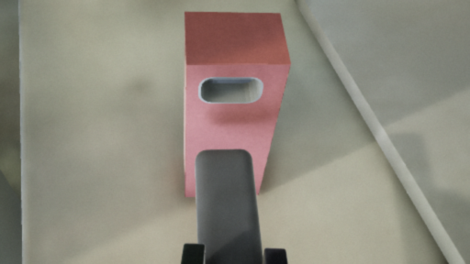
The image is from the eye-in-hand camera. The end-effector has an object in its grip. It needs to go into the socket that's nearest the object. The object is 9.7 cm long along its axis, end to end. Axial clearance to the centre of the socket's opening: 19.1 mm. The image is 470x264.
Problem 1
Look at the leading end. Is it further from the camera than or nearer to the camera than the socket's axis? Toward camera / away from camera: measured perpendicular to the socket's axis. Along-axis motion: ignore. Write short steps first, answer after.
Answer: Leading end at (222, 153), socket at (230, 90)
Gap along the axis ≈ 19.1 mm
Pushed straight in, it lands at (220, 118)
Its miss has a component of 26.4 px further from the camera
Scale that way ≈ 1.5 px/mm
Offset = 26.4 / 1.5 = 17.6 mm
So: Further
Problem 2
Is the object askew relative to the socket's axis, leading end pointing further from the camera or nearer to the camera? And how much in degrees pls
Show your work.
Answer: If it were straight, the object would be seen about 55° from end-on
It's seen about 60° from end-on
Its tail end leans 60 - 55 = 5° further from the camera, so its leading end points nearer to the camera
So: Nearer, 5°
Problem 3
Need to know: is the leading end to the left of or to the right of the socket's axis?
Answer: Left
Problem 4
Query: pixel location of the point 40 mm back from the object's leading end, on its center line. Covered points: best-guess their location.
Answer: (229, 244)
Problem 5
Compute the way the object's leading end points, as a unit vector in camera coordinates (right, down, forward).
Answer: [-0.08, -0.84, 0.54]
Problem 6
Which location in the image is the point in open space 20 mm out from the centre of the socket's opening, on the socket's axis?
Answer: (234, 128)
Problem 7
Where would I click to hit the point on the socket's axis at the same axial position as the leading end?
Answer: (234, 126)
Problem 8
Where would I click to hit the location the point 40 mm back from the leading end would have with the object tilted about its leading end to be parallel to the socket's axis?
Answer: (230, 241)
